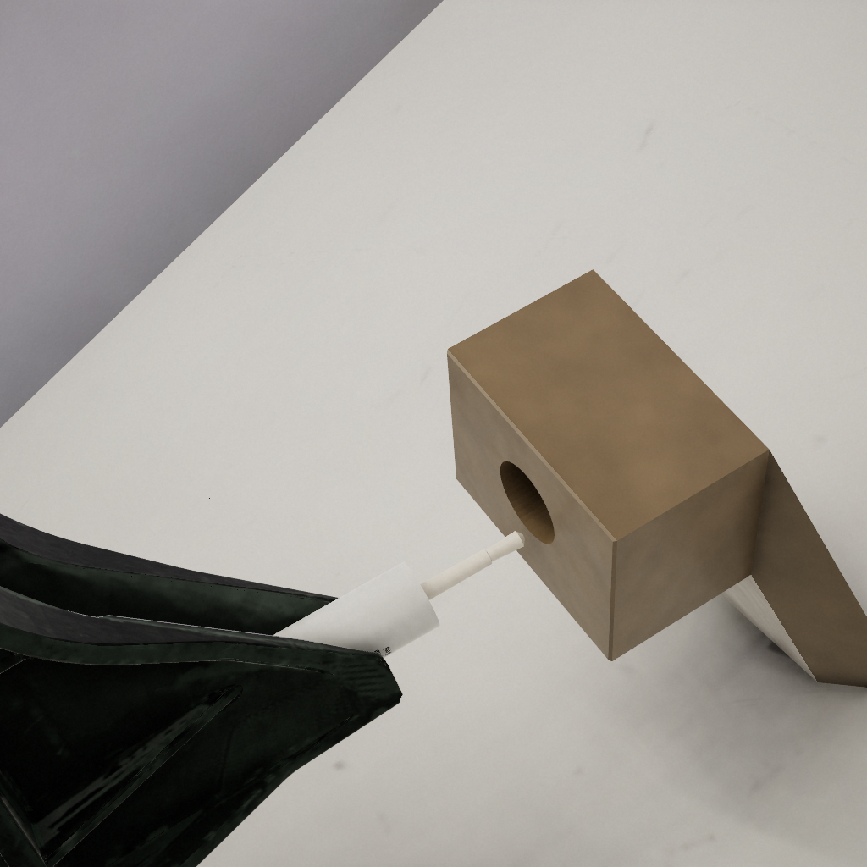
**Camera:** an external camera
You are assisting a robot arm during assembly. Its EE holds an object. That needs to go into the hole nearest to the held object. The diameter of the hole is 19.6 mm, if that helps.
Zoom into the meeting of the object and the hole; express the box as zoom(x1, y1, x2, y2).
zoom(270, 430, 660, 820)
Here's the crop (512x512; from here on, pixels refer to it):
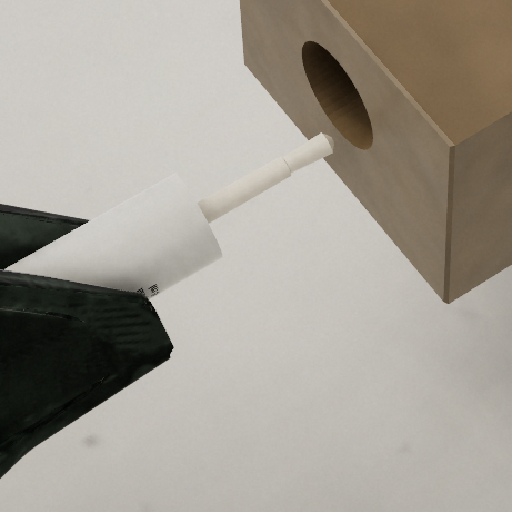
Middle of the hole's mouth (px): (336, 95)
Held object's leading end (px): (332, 139)
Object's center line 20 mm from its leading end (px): (224, 200)
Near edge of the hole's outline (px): (354, 85)
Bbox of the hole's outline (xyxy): [301, 41, 373, 149]
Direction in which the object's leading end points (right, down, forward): [0.87, -0.48, 0.15]
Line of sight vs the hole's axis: 71.5°
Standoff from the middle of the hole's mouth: 2.2 mm
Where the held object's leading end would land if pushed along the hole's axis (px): (343, 133)
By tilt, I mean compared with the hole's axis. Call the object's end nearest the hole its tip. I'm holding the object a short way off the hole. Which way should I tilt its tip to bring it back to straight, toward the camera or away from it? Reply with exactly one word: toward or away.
away
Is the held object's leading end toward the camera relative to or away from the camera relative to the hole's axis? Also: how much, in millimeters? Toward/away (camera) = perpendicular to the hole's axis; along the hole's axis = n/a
Away, 6.7 mm
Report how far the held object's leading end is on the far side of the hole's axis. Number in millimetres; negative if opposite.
6.7
